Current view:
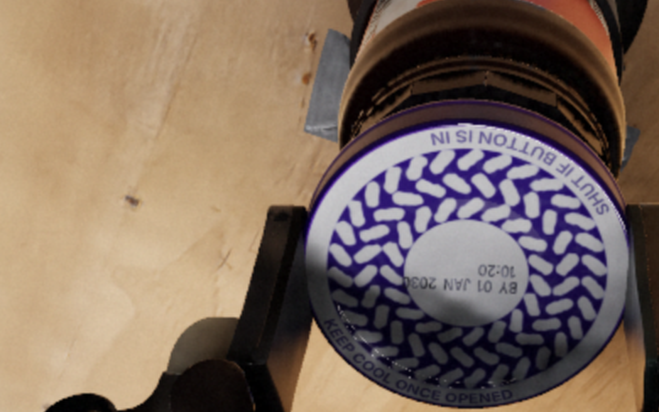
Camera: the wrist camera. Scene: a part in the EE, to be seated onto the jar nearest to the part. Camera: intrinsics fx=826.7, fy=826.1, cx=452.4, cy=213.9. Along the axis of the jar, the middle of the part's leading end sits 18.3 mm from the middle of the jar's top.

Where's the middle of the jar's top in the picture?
(474, 205)
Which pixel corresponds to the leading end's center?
(467, 254)
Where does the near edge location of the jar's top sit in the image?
(485, 84)
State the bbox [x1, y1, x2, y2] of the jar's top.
[343, 85, 608, 304]
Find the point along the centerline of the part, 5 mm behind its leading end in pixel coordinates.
(466, 266)
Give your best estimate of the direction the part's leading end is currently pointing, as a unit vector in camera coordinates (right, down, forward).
[0.04, -0.45, 0.89]
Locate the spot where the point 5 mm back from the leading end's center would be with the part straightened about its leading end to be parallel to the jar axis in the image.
(465, 269)
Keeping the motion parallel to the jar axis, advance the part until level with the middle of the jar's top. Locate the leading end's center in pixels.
(471, 202)
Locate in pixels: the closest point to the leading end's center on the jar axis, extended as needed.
(470, 257)
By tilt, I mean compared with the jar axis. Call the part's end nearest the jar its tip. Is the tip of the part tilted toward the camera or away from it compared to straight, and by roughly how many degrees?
Away from the camera, 9°
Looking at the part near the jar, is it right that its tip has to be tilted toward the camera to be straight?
Yes
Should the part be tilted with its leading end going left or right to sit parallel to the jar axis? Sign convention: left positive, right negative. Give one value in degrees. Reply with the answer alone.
-1
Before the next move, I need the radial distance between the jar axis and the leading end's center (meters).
0.001 m
